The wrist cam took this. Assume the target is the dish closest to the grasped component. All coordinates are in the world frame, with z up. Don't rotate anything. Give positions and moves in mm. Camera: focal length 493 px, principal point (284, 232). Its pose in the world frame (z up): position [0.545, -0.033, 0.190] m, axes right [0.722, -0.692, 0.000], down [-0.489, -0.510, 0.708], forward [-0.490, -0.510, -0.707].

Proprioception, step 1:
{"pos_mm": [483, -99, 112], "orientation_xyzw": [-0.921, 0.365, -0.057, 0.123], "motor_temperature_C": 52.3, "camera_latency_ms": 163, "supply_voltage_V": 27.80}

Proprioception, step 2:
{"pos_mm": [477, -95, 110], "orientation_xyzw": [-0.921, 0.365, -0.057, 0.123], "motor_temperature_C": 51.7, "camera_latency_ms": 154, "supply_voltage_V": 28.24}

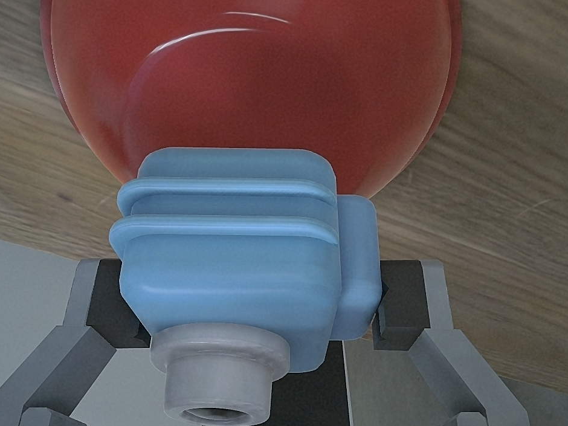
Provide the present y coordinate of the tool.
-95 mm
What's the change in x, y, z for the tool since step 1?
[-6, 4, -2]
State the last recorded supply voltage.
28.24 V
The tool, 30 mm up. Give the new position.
[477, -95, 140]
